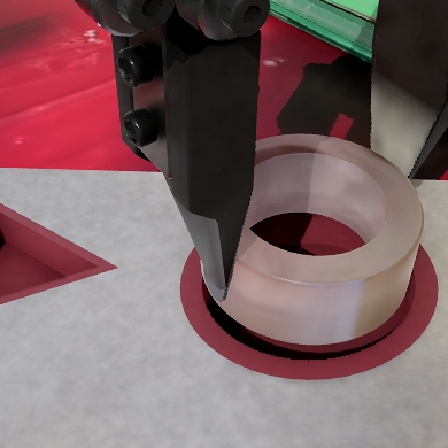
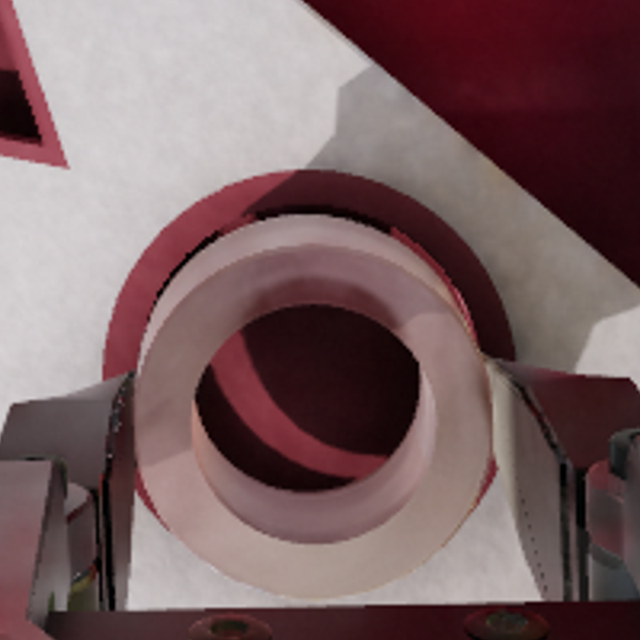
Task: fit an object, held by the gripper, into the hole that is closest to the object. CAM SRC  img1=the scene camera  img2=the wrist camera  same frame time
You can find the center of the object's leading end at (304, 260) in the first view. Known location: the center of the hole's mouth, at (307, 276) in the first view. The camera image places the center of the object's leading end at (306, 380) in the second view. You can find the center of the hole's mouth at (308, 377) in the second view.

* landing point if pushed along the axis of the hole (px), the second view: (305, 374)
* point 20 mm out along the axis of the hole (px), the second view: (313, 409)

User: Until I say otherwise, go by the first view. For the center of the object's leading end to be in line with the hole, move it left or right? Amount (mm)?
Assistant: right, 0.5 mm

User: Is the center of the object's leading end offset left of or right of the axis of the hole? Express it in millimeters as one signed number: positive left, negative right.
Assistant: 0.5
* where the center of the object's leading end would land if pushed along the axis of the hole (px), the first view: (304, 275)
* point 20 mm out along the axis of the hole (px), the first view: (306, 199)
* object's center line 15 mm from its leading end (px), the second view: (313, 420)

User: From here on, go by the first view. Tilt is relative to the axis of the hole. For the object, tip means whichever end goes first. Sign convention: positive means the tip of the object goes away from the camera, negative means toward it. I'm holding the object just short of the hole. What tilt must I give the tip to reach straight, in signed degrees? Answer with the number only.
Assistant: -4.9

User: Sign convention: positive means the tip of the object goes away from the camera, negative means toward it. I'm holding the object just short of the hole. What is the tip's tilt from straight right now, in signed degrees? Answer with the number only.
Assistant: 4.9
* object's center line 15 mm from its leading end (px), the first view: (311, 206)

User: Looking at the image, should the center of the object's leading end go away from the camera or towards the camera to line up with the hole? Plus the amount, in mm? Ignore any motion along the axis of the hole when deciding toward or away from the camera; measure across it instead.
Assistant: towards, 0.1 mm

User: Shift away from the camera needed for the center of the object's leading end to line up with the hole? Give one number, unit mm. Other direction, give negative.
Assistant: -0.1
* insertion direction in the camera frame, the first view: [0.05, 0.81, 0.58]

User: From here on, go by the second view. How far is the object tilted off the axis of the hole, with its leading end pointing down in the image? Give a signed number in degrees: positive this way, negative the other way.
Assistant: -7.1

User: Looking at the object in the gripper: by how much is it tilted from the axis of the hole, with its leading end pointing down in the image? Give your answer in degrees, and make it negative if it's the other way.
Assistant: -7.1
